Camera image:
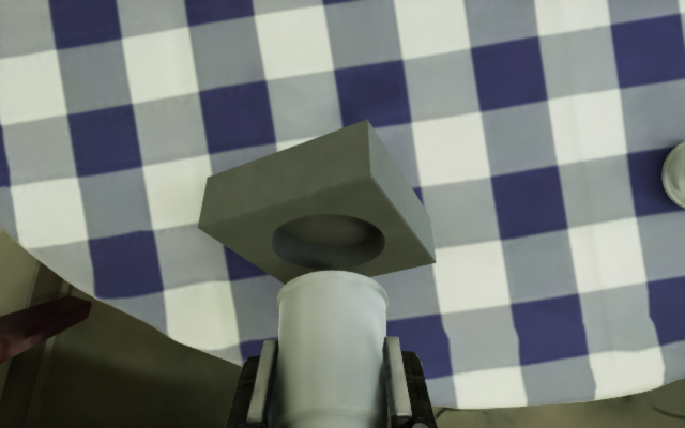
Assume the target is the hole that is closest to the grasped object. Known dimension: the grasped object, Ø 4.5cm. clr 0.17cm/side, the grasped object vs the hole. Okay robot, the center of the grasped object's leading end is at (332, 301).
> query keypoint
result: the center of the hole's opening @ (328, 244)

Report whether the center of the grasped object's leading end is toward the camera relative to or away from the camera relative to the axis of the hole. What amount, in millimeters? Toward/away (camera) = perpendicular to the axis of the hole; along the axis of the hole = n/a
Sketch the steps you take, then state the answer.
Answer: Leading end at (332, 301), hole at (328, 244)
Gap along the axis ≈ 22.4 mm
Pushed straight in, it lands at (332, 252)
Its miss has a component of 8.1 px away from the camera
Scale that way ≈ 1.1 px/mm
Offset = 8.1 / 1.1 = 7.4 mm
=> 7.4 mm away
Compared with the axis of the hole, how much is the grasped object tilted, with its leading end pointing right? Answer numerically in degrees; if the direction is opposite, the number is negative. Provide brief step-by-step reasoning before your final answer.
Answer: Leading end at (332, 301)
30 mm back along its center line: (332, 373)
If it were straight, that would be at (332, 377)
The difference has a component of 0.4 px left
At about 2.71 px/mm, that's 0.4 / 2.71 = 0.1 mm
Its rear end leans asin(0.1 / 30) = 0° that way
=> 0
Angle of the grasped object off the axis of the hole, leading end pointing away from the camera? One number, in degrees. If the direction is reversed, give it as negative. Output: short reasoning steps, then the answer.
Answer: Leading end at (332, 301)
30 mm back along its center line: (332, 373)
If it were straight, that would be at (332, 377)
The difference has a component of 3.2 px toward the camera
At about 0.63 px/mm, that's 3.2 / 0.63 = 5.1 mm
Its rear end leans asin(5.1 / 30) = 10° that way, so its leading end points away from the camera
=> 10
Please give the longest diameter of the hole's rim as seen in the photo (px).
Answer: 115
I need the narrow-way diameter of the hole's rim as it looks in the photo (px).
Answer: 55
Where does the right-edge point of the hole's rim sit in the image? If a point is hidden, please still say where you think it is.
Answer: (385, 244)
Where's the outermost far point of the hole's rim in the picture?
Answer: (328, 269)
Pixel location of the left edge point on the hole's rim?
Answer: (270, 244)
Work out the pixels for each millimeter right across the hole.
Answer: 2.4
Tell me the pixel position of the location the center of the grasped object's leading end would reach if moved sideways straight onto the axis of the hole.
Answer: (327, 294)
